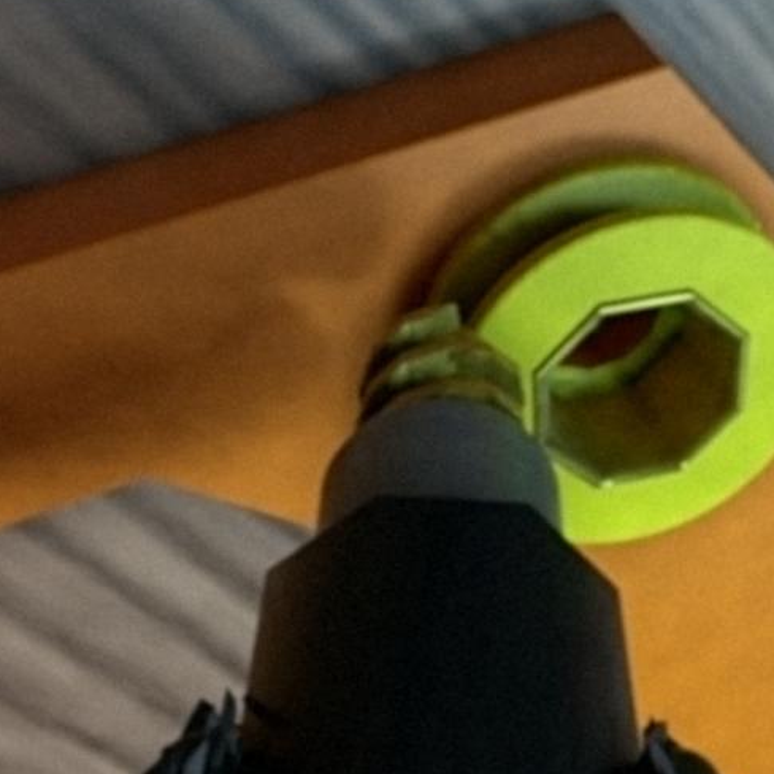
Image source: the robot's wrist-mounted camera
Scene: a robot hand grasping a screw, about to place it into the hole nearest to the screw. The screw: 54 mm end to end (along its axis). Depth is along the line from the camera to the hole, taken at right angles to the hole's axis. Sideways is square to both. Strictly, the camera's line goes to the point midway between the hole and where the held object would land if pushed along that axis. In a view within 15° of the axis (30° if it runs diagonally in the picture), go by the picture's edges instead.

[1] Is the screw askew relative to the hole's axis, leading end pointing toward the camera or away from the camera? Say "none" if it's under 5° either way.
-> away
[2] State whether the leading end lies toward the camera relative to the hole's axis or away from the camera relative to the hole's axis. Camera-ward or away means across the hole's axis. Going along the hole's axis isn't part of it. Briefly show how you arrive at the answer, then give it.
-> Leading end at (443, 365), hole at (643, 393)
Gap along the axis ≈ 5.1 mm
Pushed straight in, it lands at (428, 329)
Its miss has a component of 154.5 px toward the camera
Scale that way ≈ 9.49 px/mm
Offset = 154.5 / 9.49 = 16.3 mm
Answer: toward
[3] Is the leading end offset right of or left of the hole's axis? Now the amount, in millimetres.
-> left, 13.4 mm
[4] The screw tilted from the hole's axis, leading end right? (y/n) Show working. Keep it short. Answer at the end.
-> Leading end at (443, 365)
30 mm back along its center line: (438, 658)
If it were straight, that would be at (557, 650)
The difference has a component of 107.8 px left
At about 17.18 px/mm, that's 107.8 / 17.18 = 6.3 mm
Its tail end leans asin(6.3 / 30) = 12° that way, so its leading end points right
Answer: yes
